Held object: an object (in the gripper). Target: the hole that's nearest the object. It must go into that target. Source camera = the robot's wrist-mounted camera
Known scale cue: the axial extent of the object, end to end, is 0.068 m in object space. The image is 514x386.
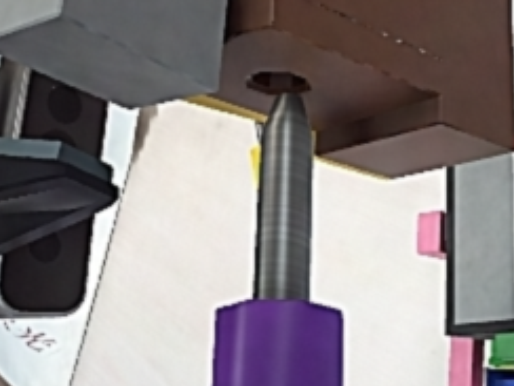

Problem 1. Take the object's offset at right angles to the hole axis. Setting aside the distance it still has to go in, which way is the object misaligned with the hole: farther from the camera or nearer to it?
Nearer
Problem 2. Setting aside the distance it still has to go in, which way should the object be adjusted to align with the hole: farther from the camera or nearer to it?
Farther
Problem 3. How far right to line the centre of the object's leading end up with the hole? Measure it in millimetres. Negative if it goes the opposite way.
-2
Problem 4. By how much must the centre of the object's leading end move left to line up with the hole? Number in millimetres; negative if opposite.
2
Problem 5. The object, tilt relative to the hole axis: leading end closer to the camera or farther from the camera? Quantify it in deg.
farther, 9°
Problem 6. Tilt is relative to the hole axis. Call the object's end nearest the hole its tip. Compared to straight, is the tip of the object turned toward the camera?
No
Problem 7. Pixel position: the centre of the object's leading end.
[288, 98]
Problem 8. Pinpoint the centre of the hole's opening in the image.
[277, 83]
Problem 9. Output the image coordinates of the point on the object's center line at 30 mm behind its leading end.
[281, 315]
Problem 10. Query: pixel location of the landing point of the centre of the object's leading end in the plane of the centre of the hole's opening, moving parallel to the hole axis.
[289, 79]
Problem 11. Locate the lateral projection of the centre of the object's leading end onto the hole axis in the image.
[276, 101]
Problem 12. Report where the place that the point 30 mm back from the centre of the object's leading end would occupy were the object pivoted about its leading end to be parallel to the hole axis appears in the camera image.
[276, 321]
